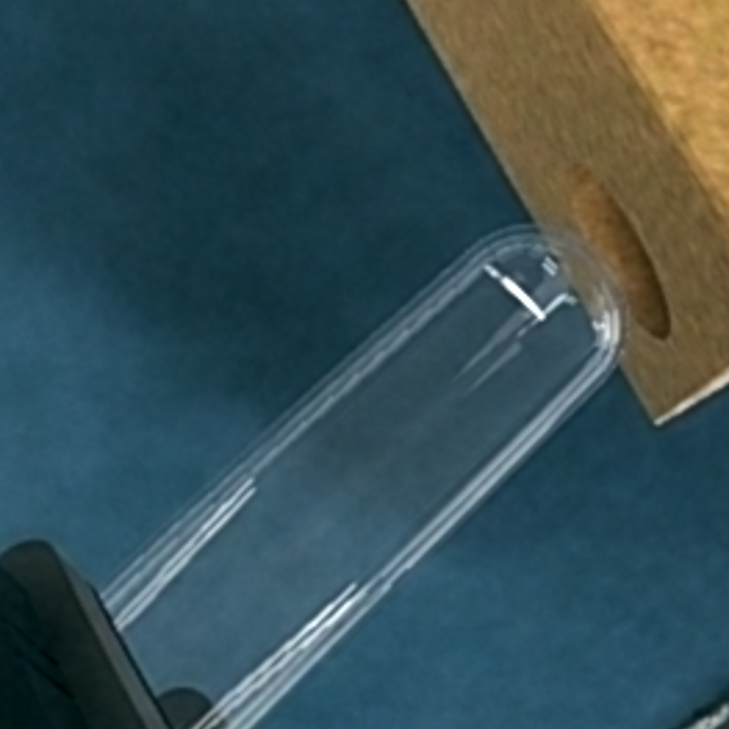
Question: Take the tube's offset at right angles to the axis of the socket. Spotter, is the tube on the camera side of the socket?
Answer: No

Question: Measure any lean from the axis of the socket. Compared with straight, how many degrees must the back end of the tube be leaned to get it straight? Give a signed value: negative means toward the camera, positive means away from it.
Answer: +14°

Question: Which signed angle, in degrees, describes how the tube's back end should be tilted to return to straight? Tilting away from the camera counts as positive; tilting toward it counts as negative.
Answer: +14°

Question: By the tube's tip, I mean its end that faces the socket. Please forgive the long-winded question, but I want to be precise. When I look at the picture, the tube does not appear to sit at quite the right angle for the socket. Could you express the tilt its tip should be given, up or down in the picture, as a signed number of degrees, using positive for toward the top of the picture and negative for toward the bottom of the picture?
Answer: -13°

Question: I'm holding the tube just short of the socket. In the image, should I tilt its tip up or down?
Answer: Down

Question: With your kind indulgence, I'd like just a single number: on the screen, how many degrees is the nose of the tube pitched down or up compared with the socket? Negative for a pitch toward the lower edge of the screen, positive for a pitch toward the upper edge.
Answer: +13°
